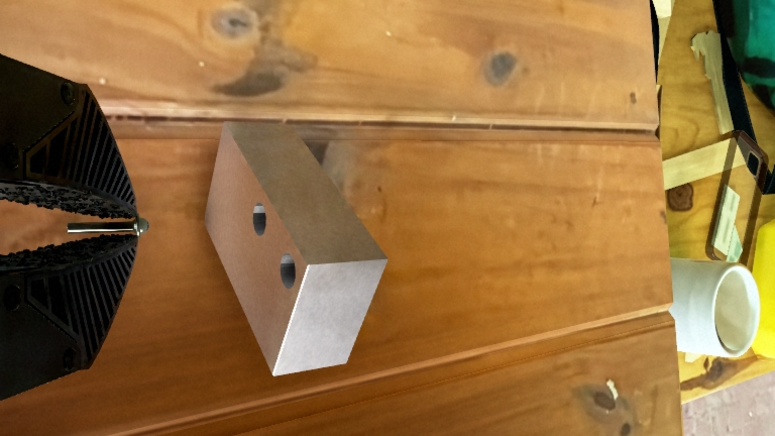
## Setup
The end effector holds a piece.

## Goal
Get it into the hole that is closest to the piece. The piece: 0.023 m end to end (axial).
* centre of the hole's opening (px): [259, 219]
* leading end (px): [149, 225]
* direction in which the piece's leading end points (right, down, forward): [0.93, -0.03, 0.37]
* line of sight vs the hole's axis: 68 deg
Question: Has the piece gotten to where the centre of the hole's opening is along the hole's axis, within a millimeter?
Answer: no
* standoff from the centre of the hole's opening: 33.1 mm
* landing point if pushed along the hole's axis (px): [251, 222]
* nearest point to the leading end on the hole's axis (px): [155, 222]
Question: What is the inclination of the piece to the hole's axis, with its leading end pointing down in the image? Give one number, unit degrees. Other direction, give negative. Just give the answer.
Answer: 0
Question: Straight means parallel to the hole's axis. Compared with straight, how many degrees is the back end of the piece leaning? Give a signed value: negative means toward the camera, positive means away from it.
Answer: +12°
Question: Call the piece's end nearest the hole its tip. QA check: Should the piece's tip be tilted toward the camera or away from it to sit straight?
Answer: The tip should be tilted 12° away from the camera.
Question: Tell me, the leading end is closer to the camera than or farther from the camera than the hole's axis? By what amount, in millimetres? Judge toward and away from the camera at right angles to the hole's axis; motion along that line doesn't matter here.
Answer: 7.4 mm farther
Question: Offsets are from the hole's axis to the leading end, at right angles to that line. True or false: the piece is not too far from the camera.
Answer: False
